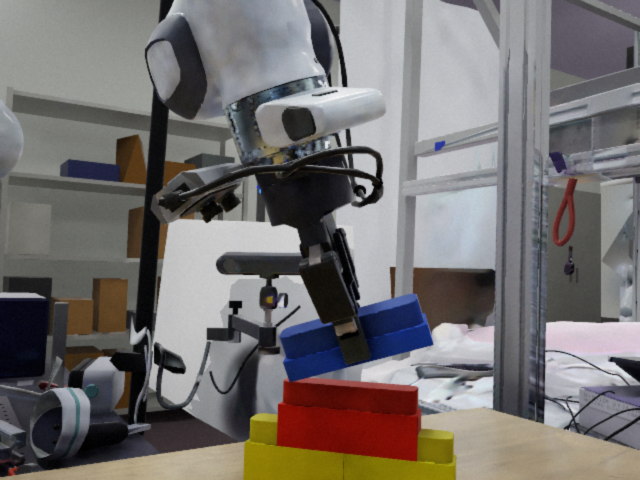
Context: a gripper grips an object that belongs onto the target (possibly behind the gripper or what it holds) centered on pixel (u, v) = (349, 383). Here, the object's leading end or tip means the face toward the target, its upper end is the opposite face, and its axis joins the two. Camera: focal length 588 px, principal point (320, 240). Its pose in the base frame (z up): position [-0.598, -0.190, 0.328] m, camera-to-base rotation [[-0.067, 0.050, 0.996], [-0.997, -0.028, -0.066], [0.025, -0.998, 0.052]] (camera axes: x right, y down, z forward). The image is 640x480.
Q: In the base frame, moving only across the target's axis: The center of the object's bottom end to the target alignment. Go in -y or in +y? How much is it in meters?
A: +y, 0.006 m
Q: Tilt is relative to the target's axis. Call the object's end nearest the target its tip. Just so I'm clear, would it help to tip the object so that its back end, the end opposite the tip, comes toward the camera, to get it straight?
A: No
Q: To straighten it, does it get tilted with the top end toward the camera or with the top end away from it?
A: Top away
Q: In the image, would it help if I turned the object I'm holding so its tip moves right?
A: No
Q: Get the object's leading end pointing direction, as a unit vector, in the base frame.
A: [0.17, -0.34, -0.93]
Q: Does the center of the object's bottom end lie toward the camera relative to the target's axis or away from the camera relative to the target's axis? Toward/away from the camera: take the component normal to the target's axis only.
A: Toward
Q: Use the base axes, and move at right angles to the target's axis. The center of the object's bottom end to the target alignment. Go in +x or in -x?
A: +x
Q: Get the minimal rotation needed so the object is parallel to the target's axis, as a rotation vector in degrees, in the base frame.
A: [20, 10, 0]
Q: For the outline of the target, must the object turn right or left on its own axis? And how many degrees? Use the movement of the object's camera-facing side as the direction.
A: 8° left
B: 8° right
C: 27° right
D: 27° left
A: A
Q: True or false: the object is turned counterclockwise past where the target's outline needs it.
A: True
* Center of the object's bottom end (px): (360, 357)
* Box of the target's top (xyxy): [284, 376, 418, 390]
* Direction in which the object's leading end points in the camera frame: [0.30, 0.94, 0.14]
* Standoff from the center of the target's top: 0.028 m
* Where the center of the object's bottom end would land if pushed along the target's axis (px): (360, 389)
